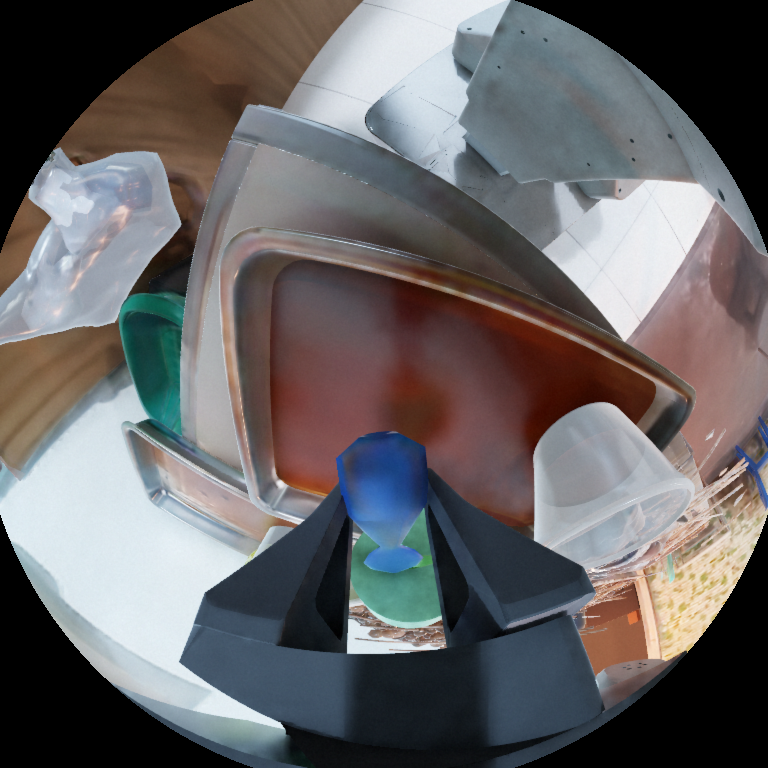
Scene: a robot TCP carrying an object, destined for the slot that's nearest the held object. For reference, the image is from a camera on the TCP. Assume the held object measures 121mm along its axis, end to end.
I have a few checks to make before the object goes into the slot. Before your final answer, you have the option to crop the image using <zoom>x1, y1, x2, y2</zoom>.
<zoom>320, 470, 470, 620</zoom>
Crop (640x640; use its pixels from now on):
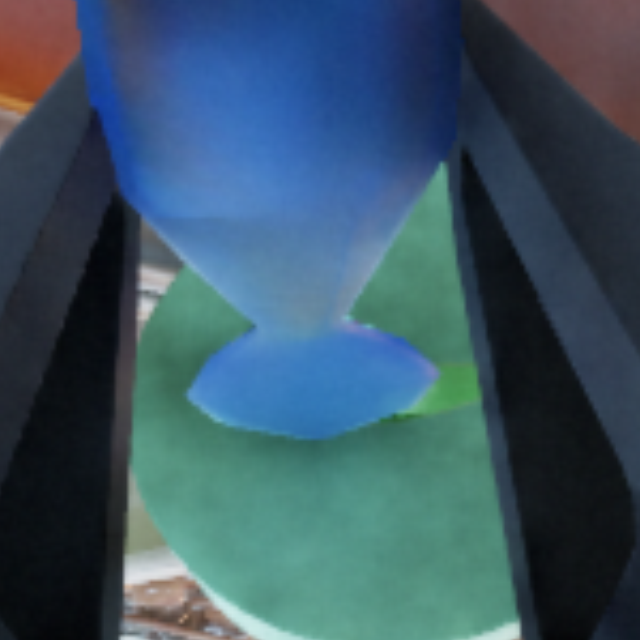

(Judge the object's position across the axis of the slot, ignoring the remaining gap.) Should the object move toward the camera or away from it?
away

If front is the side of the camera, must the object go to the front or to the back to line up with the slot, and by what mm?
To the back, 5.3 mm.

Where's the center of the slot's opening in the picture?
(393, 395)

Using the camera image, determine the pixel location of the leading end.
(319, 429)

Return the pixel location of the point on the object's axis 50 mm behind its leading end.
(304, 304)

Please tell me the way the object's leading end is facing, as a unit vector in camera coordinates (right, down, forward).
[0.06, 0.82, 0.57]

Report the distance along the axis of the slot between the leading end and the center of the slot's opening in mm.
1.4 mm

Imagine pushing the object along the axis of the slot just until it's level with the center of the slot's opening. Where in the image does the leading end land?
(319, 431)

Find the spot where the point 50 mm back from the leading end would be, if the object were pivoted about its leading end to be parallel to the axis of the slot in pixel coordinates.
(301, 303)
